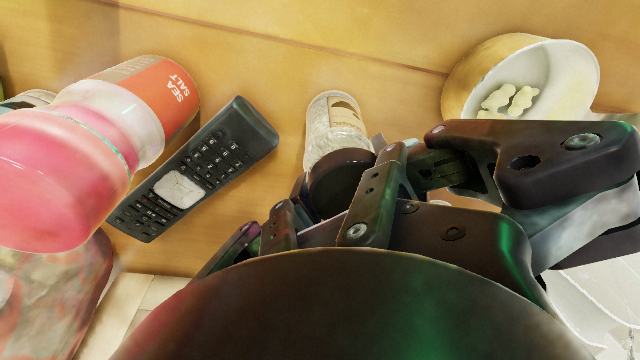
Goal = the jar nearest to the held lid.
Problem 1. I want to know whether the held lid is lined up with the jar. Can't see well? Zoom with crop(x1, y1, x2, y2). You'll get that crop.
crop(250, 90, 410, 250)
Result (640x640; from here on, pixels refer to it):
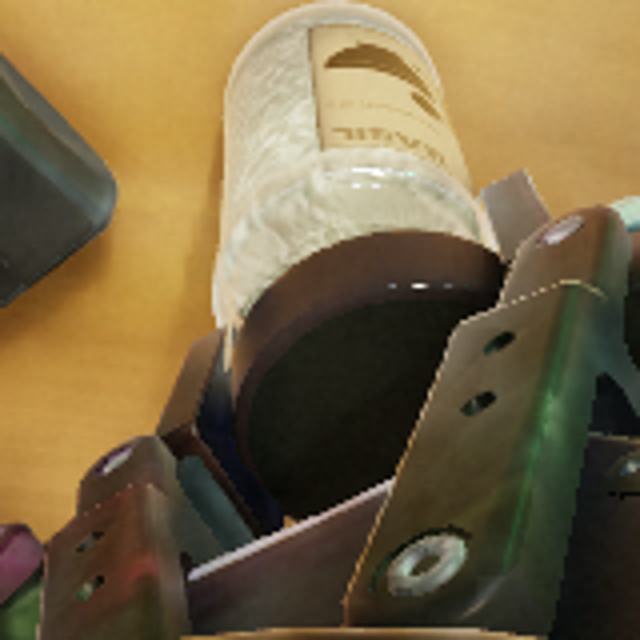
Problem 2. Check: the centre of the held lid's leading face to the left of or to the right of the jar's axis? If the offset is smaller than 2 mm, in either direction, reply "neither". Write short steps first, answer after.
Leading end at (391, 367), jar at (359, 304)
Gap along the axis ≈ 15.7 mm
Pushed straight on, it lands at (380, 304)
Its miss has a component of 21.4 px right
Scale that way ≈ 6.65 px/mm
Offset = 21.4 / 6.65 = 3.2 mm
=> right
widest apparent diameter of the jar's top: 291 px
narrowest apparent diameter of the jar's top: 238 px
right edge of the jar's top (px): (505, 280)
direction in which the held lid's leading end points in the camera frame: [-0.05, -0.61, 0.79]
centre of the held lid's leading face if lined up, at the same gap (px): (368, 367)
